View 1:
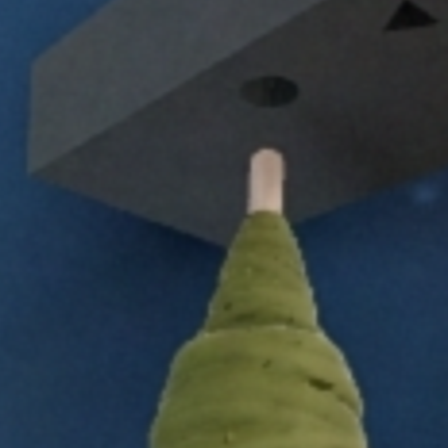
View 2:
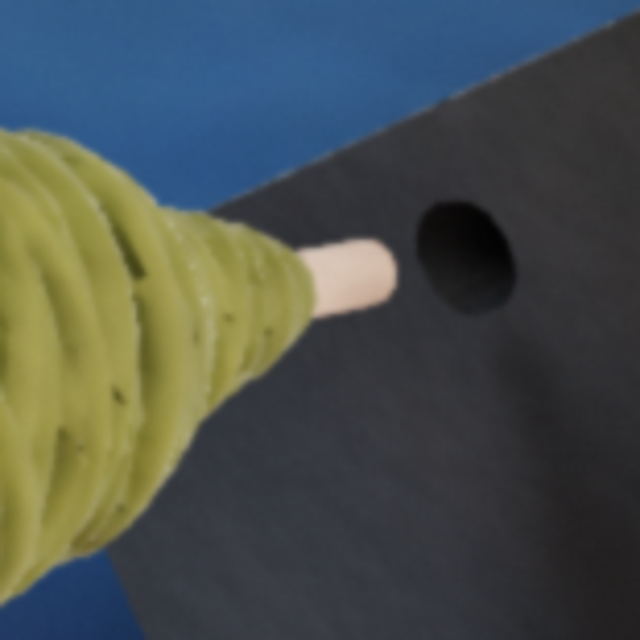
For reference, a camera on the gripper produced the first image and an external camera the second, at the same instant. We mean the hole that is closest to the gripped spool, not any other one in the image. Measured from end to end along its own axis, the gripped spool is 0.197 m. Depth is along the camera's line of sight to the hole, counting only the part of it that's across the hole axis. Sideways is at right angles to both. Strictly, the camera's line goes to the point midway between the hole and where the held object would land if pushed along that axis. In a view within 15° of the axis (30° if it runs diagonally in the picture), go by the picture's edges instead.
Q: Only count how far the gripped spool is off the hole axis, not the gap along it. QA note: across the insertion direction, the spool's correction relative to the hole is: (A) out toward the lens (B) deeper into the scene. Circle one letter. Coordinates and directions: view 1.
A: B

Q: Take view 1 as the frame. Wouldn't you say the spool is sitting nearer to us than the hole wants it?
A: Yes

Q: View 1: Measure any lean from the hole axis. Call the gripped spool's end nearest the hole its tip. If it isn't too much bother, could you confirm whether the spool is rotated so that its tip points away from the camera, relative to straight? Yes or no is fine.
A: Yes

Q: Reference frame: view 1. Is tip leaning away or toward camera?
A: away

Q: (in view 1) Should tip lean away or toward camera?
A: toward
